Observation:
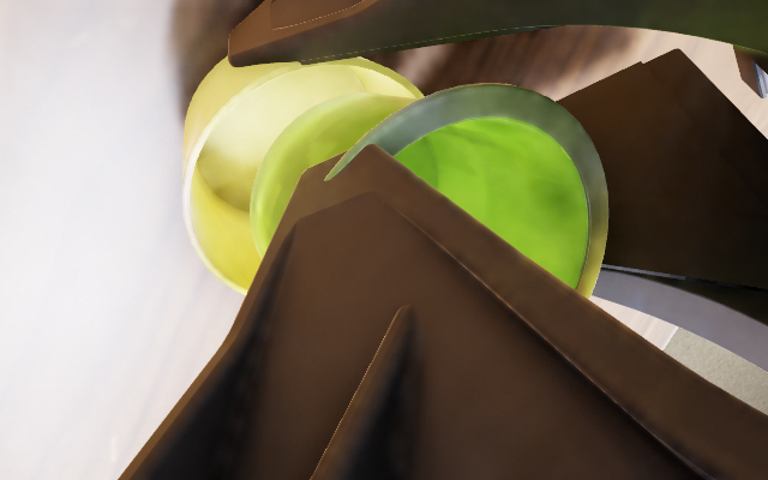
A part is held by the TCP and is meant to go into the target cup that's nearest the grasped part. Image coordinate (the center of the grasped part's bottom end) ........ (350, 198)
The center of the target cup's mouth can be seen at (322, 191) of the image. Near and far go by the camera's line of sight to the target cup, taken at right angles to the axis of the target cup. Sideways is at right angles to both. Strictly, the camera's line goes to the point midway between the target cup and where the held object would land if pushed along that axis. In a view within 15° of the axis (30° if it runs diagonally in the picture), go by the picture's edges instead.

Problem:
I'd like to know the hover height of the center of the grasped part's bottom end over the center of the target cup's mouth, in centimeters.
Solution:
0.69

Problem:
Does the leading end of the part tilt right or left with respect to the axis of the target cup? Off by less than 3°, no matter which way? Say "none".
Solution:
left

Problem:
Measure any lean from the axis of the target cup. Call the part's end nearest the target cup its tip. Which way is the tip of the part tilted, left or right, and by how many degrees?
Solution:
Left, 10.4 degrees

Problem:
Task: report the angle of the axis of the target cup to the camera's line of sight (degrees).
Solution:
33.4

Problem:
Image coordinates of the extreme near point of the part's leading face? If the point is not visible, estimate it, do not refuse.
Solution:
(293, 116)

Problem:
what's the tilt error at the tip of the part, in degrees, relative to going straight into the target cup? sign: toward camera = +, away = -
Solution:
-2.1°

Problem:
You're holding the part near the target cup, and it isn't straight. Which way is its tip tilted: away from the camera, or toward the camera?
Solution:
away

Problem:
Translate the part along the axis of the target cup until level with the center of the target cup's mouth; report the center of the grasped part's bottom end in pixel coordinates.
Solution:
(338, 181)

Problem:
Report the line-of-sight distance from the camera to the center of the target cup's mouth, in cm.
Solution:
14.3 cm

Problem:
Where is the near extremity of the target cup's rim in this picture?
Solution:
(251, 91)

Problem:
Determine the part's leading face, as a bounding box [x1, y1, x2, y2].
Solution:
[248, 91, 441, 296]

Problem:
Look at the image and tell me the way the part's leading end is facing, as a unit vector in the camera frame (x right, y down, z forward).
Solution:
[-0.50, -0.37, 0.78]

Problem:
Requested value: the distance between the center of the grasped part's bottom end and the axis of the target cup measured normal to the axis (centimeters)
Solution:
0.35
